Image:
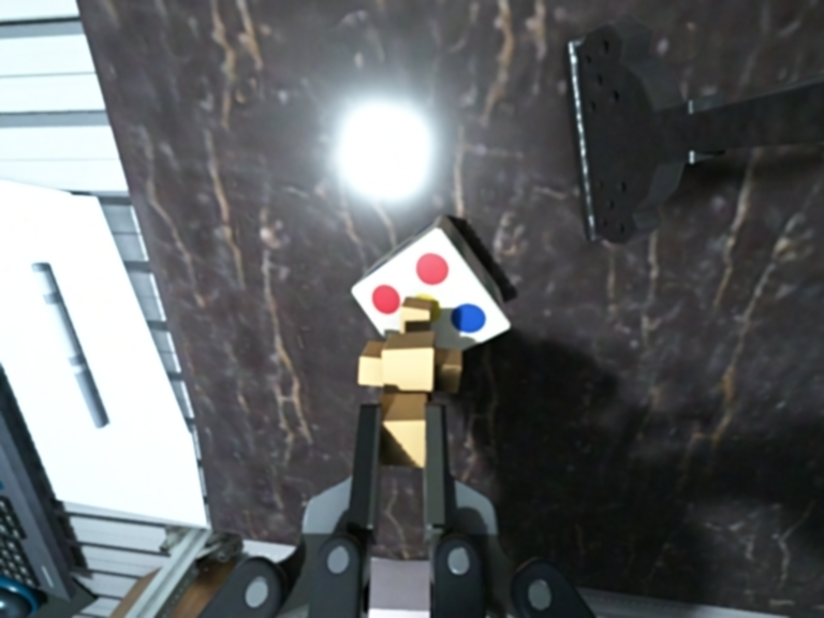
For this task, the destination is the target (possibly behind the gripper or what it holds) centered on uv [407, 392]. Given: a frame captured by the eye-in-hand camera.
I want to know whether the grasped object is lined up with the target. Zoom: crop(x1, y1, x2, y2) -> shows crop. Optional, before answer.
crop(310, 280, 540, 510)
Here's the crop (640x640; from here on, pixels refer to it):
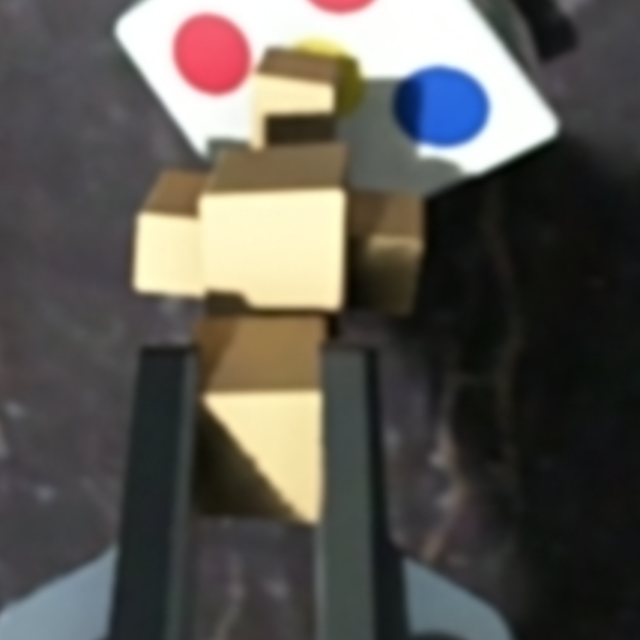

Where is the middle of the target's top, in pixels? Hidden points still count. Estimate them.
[271, 312]

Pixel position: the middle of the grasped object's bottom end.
[259, 378]

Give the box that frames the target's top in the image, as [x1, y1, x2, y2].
[200, 191, 343, 424]

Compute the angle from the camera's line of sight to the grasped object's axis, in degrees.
40.9 degrees

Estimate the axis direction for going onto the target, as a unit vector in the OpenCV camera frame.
[0.13, -0.36, 0.92]

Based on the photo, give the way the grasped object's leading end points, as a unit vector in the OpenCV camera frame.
[0.01, -0.41, 0.91]

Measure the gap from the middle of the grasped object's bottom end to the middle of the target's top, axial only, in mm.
2.4 mm

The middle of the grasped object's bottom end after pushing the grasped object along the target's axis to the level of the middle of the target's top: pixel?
[262, 366]

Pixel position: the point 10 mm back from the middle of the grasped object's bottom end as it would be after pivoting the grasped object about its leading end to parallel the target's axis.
[247, 429]

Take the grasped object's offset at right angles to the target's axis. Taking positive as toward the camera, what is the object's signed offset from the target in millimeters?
-8.8 mm

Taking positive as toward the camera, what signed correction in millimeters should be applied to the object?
+8.8 mm

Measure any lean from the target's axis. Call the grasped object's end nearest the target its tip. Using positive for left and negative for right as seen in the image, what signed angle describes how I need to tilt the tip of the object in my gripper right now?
-7.1°

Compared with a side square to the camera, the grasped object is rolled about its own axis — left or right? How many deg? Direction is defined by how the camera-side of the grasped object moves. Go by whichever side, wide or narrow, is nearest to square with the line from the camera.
Left, 5.0 degrees

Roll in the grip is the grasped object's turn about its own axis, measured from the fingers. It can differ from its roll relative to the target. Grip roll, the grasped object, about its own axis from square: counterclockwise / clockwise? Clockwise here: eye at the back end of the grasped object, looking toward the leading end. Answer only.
Counterclockwise

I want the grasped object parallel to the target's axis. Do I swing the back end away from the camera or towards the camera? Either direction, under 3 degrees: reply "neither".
neither

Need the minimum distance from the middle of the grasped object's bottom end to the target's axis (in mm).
8.8 mm
